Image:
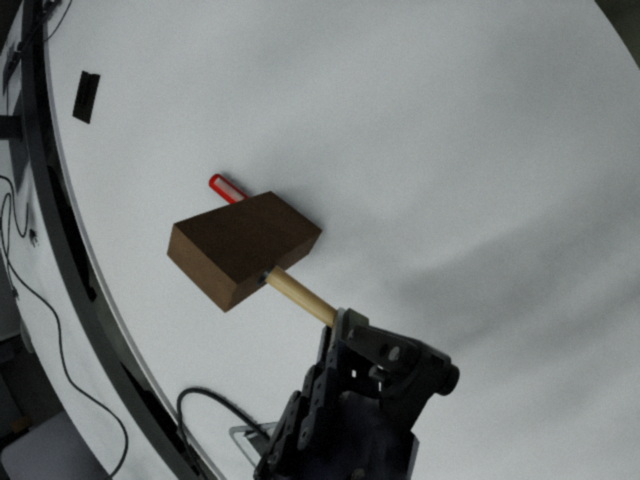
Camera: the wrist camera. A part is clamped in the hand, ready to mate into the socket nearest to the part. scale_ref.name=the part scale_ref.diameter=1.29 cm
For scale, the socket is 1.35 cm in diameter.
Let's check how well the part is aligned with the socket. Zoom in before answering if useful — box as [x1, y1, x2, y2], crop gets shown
[220, 220, 320, 320]
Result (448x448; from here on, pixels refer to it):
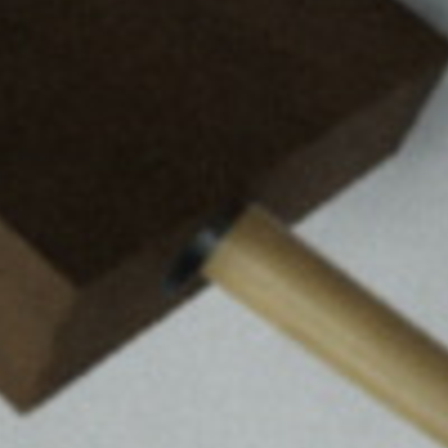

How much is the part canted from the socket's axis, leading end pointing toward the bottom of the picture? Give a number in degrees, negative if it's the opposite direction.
+4
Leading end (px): (229, 240)
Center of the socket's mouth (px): (196, 256)
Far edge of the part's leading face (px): (233, 244)
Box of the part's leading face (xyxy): [202, 204, 256, 275]
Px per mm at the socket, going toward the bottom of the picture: 6.9
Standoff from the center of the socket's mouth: 2.5 mm
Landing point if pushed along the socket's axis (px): (217, 229)
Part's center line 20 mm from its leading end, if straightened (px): (334, 328)
